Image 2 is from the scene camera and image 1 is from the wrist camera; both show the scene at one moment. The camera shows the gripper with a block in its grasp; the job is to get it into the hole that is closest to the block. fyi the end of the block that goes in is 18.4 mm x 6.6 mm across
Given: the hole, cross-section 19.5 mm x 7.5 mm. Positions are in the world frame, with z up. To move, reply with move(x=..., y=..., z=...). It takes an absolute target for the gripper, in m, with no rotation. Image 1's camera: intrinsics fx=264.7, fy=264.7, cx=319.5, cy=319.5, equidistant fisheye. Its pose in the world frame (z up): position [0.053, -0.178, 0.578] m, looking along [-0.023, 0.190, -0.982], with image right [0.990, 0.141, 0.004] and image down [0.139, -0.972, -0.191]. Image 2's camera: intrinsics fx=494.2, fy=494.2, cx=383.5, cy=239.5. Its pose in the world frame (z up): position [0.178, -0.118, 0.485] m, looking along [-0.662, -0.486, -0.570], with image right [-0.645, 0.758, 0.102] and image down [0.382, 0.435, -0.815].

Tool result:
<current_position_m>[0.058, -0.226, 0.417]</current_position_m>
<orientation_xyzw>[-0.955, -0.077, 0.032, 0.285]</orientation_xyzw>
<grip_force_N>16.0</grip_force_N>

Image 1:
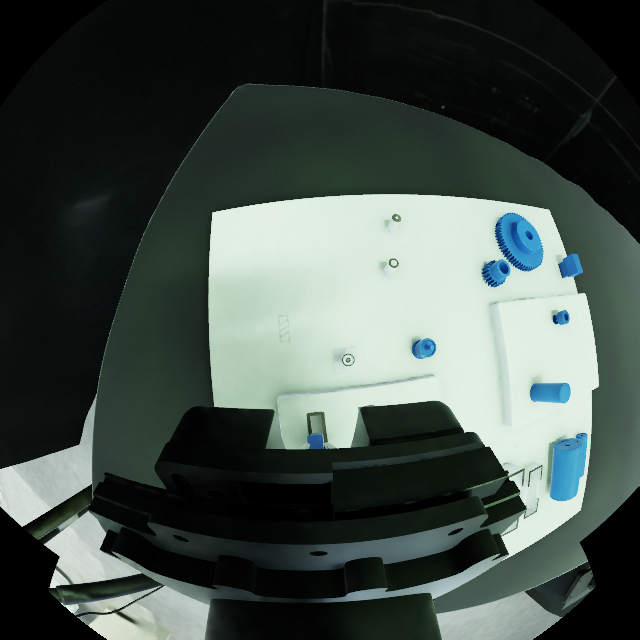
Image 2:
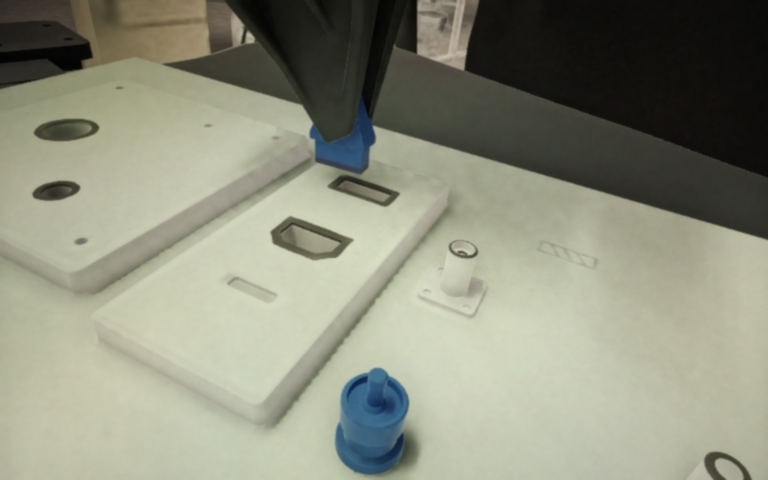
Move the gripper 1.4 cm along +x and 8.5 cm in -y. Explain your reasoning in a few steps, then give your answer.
Now at [0.058, -0.226, 0.417]
Move by [0.014, -0.085, 0.000]
x: 0.058 + 0.014 = 0.072
y: -0.226 - 0.085 = -0.311
z: 0.417 + 0.000 = 0.417
Final answer: move(x=0.072, y=-0.311, z=0.417)
